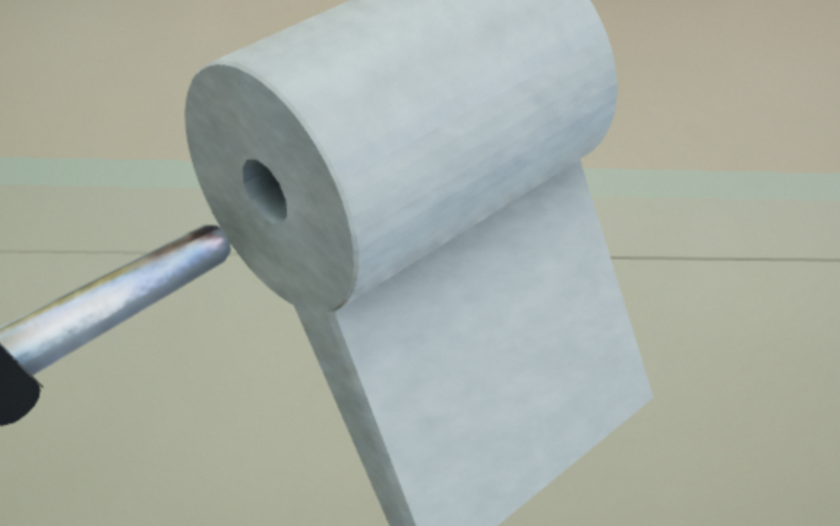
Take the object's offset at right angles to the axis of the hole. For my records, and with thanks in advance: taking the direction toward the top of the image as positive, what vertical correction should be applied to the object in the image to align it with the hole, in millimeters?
+3.5 mm
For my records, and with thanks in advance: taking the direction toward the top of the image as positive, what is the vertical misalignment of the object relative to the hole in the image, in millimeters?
-3.5 mm
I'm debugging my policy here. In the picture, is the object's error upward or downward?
Downward
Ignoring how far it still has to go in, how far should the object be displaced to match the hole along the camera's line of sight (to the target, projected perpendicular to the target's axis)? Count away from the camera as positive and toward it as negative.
-10.3 mm
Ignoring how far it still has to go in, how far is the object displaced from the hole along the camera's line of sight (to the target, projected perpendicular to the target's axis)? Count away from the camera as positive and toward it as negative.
+10.3 mm
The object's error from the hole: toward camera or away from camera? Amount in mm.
Away from camera, 10.3 mm.
